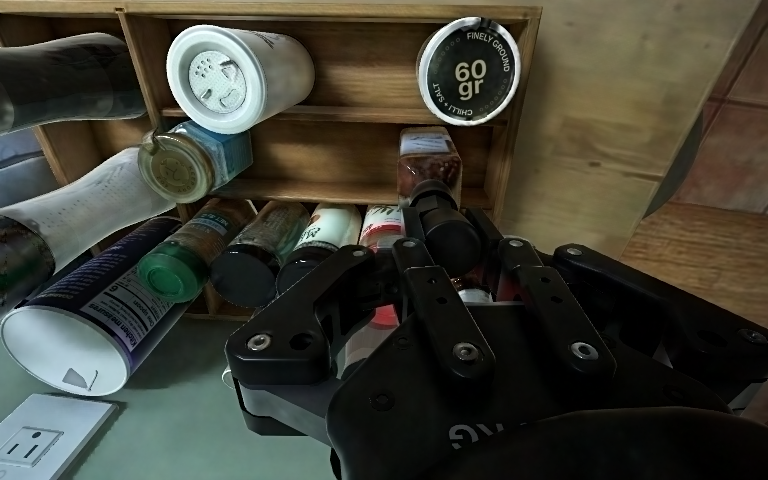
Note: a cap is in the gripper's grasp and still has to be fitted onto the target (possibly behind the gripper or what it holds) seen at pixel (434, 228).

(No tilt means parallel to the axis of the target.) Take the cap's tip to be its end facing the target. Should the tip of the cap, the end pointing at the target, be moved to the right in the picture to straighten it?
Yes
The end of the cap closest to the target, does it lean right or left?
It leans left.
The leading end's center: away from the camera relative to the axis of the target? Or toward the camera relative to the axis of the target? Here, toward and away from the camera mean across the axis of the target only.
Away
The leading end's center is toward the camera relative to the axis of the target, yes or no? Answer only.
No
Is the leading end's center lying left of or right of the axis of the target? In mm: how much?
Right, 3.2 mm
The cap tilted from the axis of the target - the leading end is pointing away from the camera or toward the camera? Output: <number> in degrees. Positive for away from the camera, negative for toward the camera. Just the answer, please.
7
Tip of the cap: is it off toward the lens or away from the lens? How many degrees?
Away from the lens, 7°
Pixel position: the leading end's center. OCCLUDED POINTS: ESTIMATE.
[442, 234]
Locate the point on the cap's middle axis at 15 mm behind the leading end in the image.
[449, 246]
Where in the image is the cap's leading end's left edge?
[415, 240]
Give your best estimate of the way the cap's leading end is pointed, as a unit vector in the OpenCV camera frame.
[-0.03, -0.36, 0.93]
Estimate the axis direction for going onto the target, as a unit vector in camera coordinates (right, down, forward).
[0.06, -0.49, 0.87]
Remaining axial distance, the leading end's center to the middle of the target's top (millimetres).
3.8 mm
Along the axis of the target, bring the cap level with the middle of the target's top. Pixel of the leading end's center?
[441, 230]
